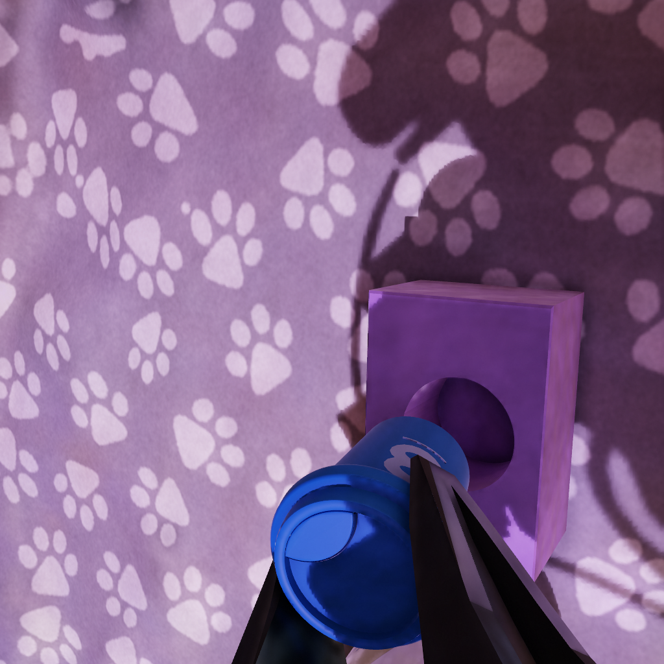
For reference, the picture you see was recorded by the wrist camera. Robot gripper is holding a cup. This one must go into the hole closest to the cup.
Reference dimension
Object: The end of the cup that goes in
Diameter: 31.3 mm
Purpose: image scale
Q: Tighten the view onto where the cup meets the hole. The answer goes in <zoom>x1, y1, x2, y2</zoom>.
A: <zoom>240, 274, 630, 664</zoom>
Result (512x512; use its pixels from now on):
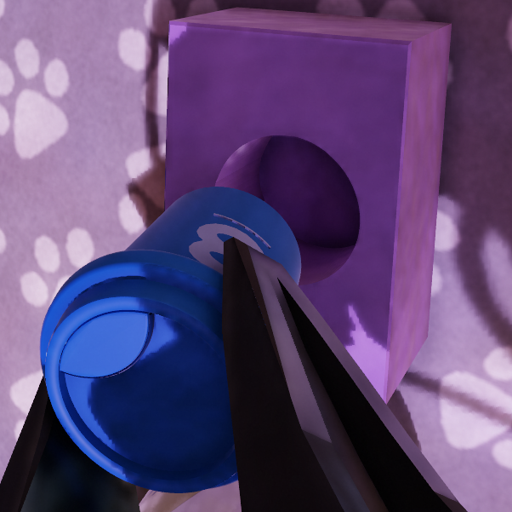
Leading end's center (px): (228, 251)
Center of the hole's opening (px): (283, 210)
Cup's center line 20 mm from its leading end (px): (197, 308)
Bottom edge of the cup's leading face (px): (230, 316)
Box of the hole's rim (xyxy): [213, 135, 359, 285]
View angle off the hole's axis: 26°
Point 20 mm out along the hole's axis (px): (247, 237)
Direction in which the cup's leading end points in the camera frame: [0.36, -0.30, 0.88]
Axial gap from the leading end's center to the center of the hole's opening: 0.0325 m
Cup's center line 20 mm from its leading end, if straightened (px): (179, 287)
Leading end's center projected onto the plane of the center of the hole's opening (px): (291, 206)

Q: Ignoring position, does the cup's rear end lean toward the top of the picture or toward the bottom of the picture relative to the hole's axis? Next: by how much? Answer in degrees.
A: 9° down

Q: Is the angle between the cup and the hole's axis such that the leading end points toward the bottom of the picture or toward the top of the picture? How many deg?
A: 9° up

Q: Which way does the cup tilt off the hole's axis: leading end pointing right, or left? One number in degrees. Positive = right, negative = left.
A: -9

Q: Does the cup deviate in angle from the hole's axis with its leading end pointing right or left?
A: Left

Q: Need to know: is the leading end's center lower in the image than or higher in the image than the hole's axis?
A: Higher

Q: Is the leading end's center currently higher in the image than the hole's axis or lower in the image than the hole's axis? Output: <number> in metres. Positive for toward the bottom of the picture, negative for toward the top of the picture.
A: -0.0012
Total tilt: 12°
